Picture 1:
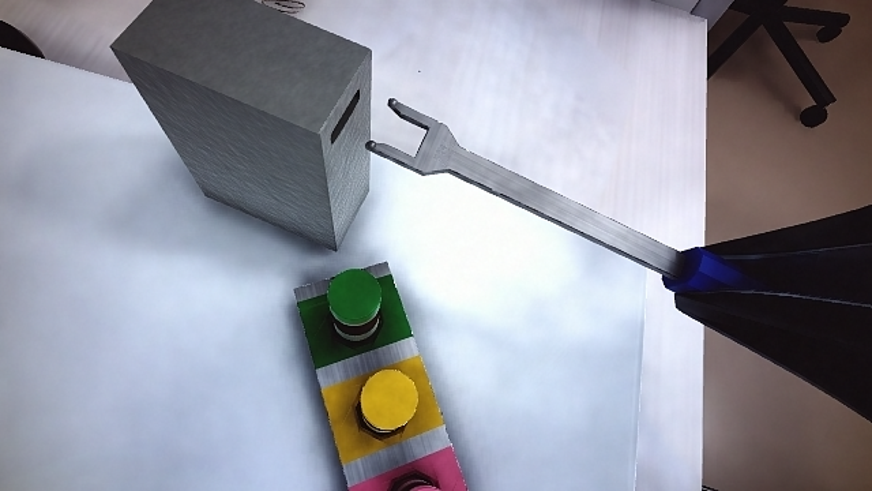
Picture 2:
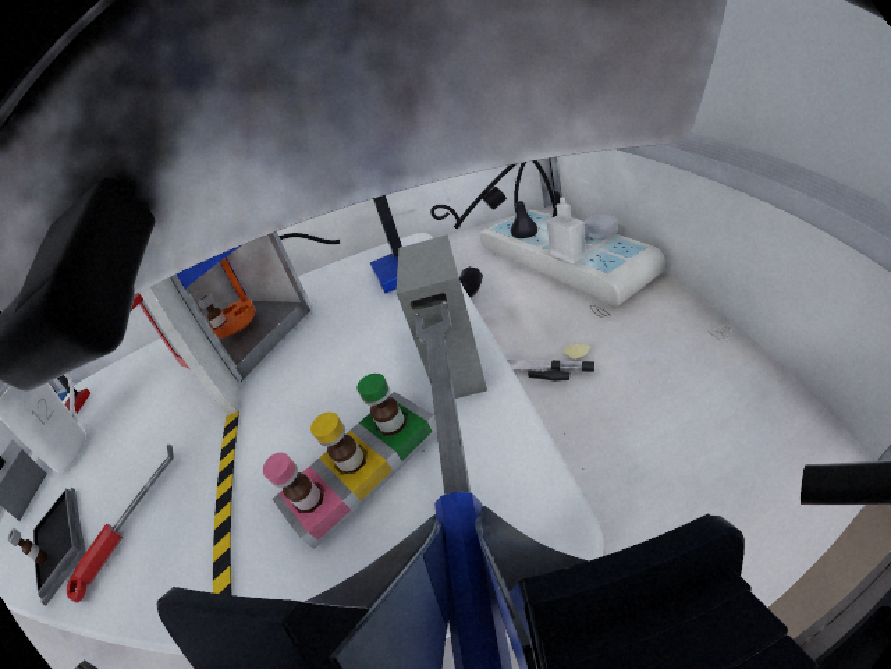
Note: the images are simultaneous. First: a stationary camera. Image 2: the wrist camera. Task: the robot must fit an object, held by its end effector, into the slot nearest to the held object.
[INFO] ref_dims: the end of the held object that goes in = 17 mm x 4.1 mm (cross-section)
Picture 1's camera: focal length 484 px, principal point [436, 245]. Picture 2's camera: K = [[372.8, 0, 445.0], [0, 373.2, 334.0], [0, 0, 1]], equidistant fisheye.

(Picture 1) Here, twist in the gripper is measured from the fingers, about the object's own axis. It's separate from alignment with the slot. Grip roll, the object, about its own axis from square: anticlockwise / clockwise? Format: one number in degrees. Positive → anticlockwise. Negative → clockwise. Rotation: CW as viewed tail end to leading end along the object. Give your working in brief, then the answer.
Across its leading end, its midline runs from [364, 147] to [389, 97]
Square in the fingers, that would run from [364, 144] to [389, 100]
So it's rolled about 11° anticlockwise
=> 11

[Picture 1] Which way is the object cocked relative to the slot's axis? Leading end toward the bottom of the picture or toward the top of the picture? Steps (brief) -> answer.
Leading end at [377, 122]
50 mm back along its center line: [535, 197]
If it were straight, that would be at [541, 190]
The difference has a component of 8.6 px toward the bottom of the picture
At about 3.58 px/mm, that's 8.6 / 3.58 = 2.4 mm
Its tail end leans asin(2.4 / 50) = 3° that way, so its leading end points toward the top of the picture
=> Up

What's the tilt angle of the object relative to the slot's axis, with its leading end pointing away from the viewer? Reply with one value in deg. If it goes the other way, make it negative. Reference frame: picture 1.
-5

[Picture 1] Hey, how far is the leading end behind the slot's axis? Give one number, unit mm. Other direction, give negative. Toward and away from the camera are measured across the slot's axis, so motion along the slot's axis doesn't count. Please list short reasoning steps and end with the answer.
Picture 1: leading end at [377, 122], slot at [345, 116]
Picture 2: leading end at [430, 307], slot at [428, 302]
Let g be the gap along the axis, d the offset away from picture 1's camera, and s the offset downward in picture 1
s ≈ -2.1 mm
In picture 1 it looks 8.6 mm out along the axis: 0.96 g + 0.29 d = 8.6
In picture 2 it looks 0.7 mm across the axis (right is positive): 0.7 d - 0.71 s = 0.7
Solving: g = 9.3 mm, d = -1.1 mm
=> -1.1

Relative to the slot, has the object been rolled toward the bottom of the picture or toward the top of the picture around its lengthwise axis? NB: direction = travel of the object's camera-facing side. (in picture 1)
Down

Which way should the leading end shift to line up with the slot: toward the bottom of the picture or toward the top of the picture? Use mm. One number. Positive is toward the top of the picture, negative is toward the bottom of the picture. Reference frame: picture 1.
-2.1

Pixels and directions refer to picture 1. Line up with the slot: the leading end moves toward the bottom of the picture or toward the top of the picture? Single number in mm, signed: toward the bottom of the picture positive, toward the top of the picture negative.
2.1

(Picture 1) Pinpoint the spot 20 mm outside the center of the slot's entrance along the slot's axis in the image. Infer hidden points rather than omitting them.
[410, 143]

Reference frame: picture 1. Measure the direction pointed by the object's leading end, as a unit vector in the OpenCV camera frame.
[-0.91, -0.42, -0.06]

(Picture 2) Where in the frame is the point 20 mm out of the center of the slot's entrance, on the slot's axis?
[430, 324]

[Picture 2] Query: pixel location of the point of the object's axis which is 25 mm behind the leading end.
[435, 342]

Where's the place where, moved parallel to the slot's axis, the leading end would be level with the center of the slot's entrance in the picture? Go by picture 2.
[429, 298]

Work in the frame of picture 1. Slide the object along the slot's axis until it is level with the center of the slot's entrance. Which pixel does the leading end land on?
[347, 109]
